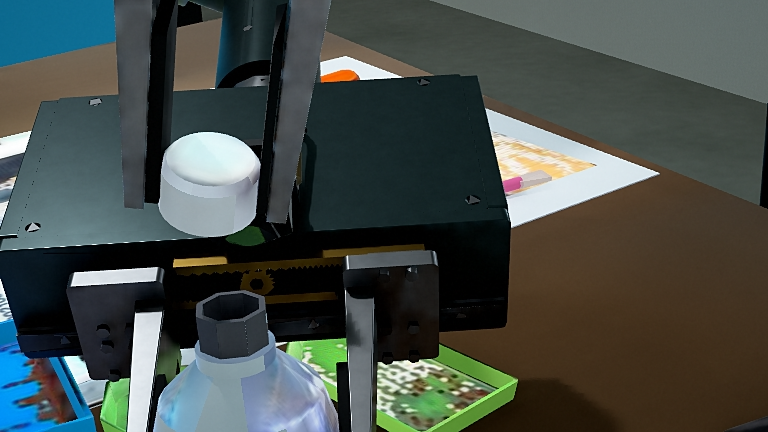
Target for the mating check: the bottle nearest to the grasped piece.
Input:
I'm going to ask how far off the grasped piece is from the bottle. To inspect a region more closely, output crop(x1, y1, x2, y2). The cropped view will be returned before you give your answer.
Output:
crop(100, 120, 370, 390)
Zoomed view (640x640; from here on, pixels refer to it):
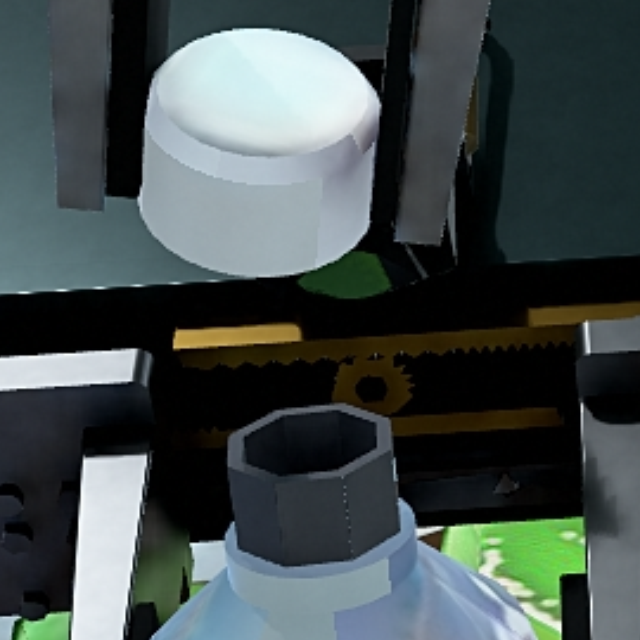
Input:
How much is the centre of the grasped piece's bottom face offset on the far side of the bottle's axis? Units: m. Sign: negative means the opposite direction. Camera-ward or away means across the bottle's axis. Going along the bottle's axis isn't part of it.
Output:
-0.0012
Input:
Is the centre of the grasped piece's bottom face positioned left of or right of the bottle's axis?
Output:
left
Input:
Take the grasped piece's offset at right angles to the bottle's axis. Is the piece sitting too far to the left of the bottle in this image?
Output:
Yes
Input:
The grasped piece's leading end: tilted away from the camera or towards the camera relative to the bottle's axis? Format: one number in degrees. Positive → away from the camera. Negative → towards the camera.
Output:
19
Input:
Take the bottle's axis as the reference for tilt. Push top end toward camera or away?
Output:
away
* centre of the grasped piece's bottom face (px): [256, 199]
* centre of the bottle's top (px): [309, 442]
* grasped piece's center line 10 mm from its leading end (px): [261, 116]
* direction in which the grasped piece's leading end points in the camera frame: [-0.14, 0.76, 0.64]
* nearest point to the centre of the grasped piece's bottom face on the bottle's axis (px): [279, 192]
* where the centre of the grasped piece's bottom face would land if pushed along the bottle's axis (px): [287, 450]
